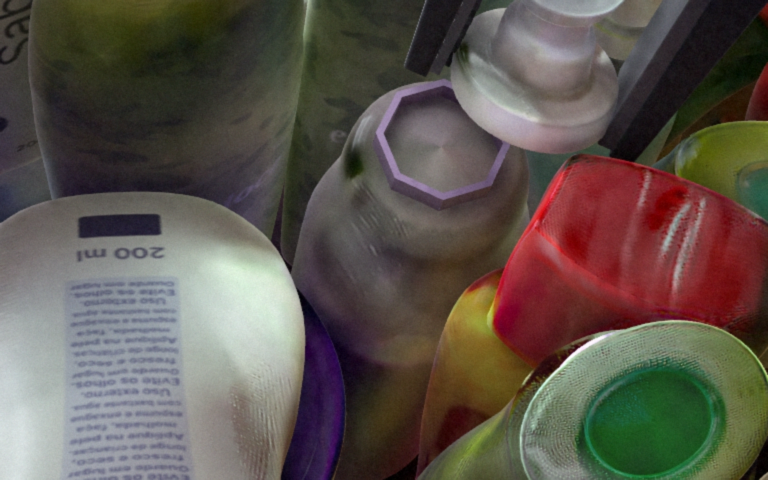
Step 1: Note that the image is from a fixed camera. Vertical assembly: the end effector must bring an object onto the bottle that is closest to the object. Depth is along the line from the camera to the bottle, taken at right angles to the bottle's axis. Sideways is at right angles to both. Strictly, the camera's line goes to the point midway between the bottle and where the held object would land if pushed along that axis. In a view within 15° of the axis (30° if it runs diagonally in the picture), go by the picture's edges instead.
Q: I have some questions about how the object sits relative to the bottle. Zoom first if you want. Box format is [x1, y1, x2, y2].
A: [240, 0, 650, 410]
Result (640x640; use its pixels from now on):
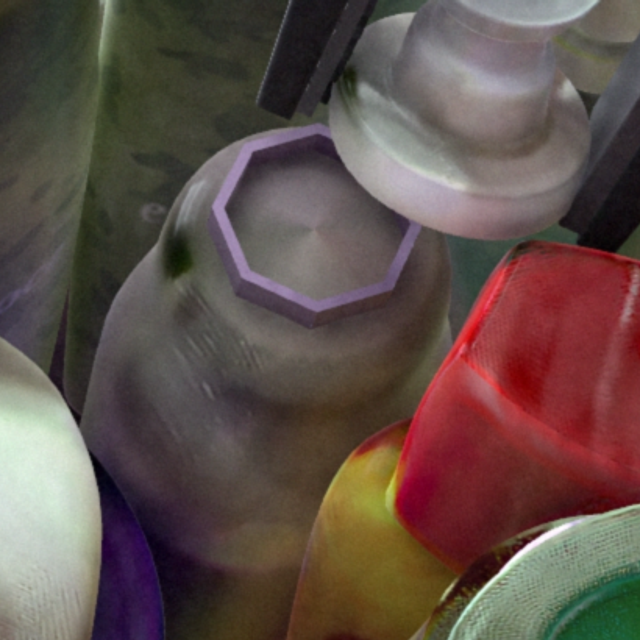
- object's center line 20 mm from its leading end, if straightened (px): (490, 63)
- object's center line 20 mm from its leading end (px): (506, 20)
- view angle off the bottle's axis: 29 deg
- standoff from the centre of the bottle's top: 23 mm
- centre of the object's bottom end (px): (452, 149)
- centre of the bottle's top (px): (317, 215)
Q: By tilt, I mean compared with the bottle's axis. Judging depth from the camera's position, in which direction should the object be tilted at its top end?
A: Toward the camera's position
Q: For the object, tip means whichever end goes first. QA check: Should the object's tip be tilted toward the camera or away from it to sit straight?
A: The tip should be tilted 20° away from the camera.
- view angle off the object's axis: 51 deg
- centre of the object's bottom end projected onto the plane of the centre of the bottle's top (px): (413, 238)
